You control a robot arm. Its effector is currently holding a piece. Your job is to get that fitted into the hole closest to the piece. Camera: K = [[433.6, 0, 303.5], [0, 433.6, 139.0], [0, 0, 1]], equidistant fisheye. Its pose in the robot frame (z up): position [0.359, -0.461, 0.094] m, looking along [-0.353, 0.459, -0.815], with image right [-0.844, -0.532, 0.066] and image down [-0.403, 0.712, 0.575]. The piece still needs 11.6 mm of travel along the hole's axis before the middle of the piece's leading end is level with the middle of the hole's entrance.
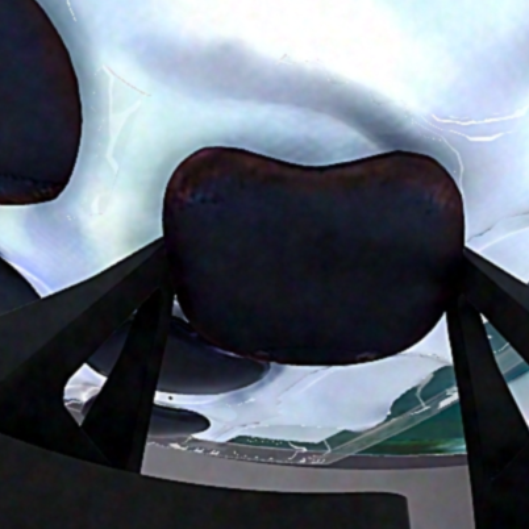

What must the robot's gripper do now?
Tilt the piece's back end 6 degrees right and 10 degrees to the far side, pivoting on its leading end. Shift the piece 4.9 mm left. Then slide it straight in.

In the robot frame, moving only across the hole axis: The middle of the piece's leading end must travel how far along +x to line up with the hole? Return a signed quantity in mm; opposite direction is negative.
4.0

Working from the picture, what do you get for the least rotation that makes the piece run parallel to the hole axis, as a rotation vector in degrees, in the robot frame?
[-5, -11, 0]

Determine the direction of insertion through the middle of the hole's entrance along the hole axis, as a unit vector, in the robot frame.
[0.00, 0.00, -1.00]

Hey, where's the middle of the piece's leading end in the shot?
[309, 270]

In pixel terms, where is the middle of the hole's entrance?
[289, 238]

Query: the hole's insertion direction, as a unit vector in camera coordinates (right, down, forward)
[-0.07, -0.58, 0.82]

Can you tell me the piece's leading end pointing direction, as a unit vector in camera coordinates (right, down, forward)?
[0.05, -0.43, 0.90]

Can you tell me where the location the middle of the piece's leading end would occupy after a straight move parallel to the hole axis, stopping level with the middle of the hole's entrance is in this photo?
[306, 237]

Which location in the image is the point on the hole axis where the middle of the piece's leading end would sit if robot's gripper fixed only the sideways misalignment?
[291, 271]
